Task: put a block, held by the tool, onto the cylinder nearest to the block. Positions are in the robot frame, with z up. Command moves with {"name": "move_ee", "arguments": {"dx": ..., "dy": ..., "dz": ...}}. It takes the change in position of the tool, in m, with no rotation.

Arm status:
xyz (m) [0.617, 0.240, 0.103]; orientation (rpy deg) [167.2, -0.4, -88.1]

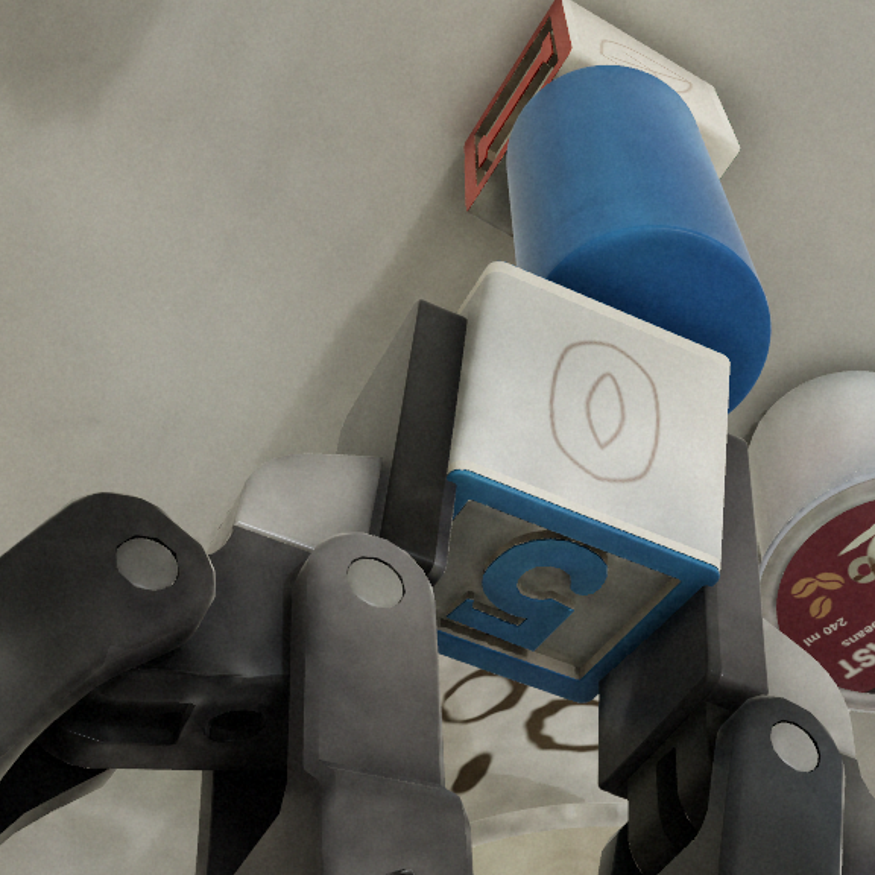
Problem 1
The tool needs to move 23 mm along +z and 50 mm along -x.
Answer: {"name": "move_ee", "arguments": {"dx": -0.050, "dy": 0.000, "dz": 0.023}}
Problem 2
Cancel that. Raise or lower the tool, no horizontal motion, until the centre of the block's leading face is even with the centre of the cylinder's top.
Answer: {"name": "move_ee", "arguments": {"dx": 0.000, "dy": 0.000, "dz": -0.009}}
